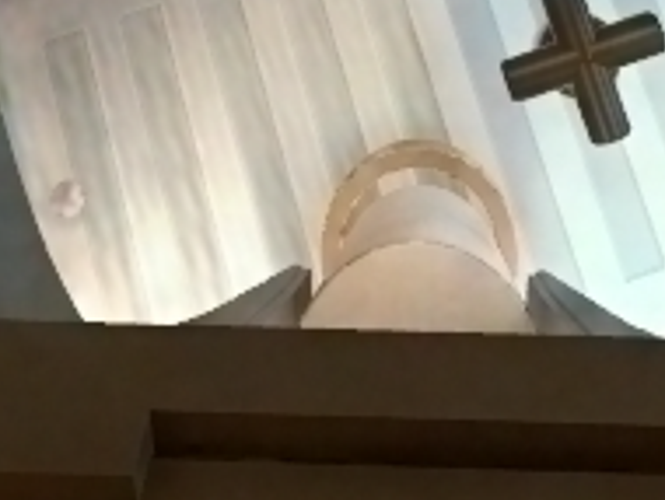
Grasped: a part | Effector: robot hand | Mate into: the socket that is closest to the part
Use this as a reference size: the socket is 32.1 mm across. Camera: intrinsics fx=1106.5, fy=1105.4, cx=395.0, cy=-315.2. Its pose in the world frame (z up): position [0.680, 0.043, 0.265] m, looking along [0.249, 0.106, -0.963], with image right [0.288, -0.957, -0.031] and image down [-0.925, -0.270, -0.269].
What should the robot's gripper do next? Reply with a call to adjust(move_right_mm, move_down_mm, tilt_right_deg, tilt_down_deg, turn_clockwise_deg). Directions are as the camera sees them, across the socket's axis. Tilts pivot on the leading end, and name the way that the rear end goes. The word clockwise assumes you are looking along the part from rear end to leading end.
adjust(-0.6, 1.7, 0, 5, 0)

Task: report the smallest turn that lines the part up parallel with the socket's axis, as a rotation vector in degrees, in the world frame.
[1, -5, 0]

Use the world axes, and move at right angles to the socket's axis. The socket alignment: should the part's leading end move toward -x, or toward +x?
-x

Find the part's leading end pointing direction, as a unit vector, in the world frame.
[-0.08, -0.02, -1.00]

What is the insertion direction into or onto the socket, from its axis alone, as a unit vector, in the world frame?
[0.00, 0.00, -1.00]

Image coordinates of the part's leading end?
[420, 271]

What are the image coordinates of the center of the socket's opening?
[418, 253]

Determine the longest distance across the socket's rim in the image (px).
174

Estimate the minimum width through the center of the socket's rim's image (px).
158

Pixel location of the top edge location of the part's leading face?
[420, 184]

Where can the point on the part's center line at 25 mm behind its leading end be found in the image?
[420, 293]

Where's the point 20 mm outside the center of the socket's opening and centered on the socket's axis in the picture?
[417, 277]

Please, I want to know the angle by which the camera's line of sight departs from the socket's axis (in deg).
11.6

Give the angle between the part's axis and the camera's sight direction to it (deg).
7.4

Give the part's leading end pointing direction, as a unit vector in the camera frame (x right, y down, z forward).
[0.02, 0.35, 0.94]

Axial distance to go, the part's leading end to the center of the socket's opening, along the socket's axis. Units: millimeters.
Can't tell exactly when looking along the axis: about 15 to 42 mm. A look from the side would help.

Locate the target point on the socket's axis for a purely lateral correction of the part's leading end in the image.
[417, 281]

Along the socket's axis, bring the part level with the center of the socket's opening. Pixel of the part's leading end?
[421, 244]

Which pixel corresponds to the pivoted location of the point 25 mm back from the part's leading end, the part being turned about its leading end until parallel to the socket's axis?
[419, 308]
